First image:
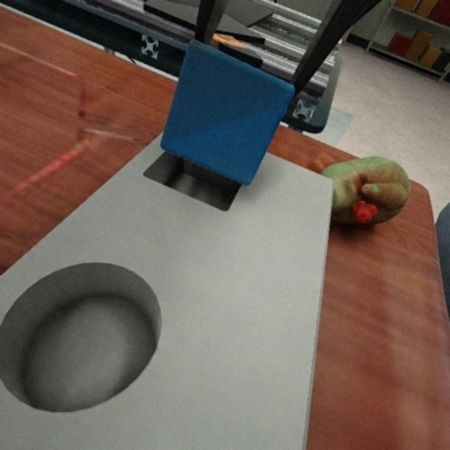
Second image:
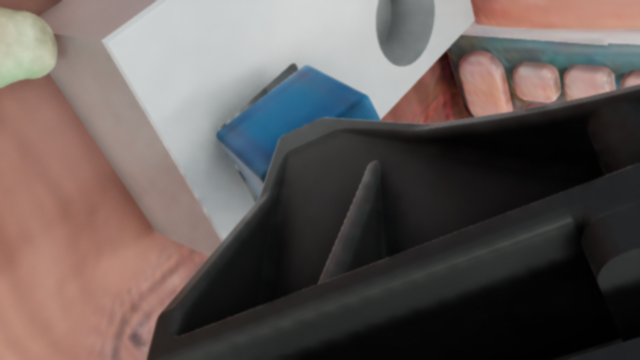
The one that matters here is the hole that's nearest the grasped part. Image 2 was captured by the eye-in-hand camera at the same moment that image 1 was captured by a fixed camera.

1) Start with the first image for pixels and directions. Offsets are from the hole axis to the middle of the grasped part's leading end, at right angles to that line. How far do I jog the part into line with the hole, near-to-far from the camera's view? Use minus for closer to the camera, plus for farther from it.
-1 mm
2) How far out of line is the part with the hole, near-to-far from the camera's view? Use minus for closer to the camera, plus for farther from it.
+1 mm
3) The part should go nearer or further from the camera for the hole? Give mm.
Nearer, 1 mm.
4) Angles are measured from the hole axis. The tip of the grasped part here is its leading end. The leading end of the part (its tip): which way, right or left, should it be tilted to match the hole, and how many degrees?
Right, 7°
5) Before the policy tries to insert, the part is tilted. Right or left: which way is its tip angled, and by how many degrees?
Left, 7 degrees
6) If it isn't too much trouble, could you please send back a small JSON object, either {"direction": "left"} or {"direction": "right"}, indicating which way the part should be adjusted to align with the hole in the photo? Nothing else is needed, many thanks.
{"direction": "left"}
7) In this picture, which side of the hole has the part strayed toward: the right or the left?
It has strayed toward the right.
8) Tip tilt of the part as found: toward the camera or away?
As found, the tip is tilted 18° toward the camera.
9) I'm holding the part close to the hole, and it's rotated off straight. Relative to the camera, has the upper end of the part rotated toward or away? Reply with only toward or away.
away
